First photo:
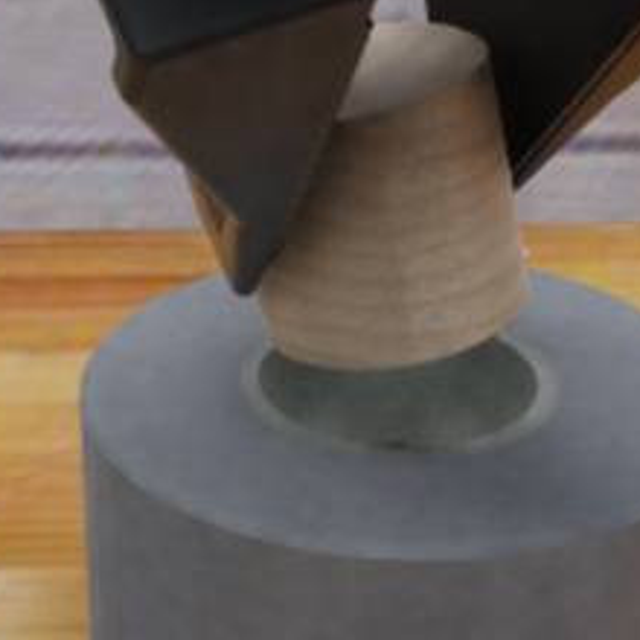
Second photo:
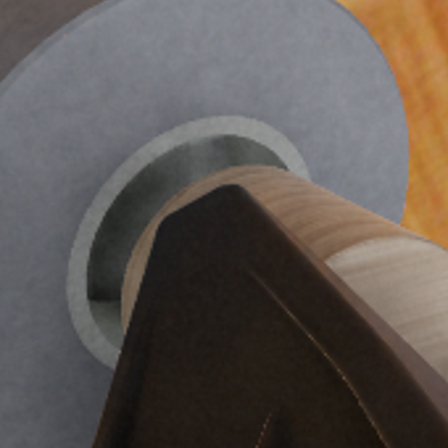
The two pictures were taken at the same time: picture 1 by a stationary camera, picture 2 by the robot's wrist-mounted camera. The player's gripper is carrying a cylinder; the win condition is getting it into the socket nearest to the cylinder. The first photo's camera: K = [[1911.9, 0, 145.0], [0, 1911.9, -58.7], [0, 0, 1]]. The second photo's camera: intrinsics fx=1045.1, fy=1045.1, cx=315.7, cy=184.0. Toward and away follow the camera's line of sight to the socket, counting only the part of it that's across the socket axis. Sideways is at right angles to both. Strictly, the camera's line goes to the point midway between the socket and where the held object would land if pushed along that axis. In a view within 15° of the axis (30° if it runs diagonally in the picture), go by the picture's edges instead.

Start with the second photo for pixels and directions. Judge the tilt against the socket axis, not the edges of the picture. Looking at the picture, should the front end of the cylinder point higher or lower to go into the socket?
higher
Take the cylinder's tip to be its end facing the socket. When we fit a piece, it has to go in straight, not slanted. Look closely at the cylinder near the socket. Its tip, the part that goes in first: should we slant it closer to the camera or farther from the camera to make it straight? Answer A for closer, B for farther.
A
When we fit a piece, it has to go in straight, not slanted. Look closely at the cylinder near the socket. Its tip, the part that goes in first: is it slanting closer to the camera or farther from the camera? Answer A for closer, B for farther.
B
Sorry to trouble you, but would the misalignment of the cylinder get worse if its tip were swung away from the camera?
Yes
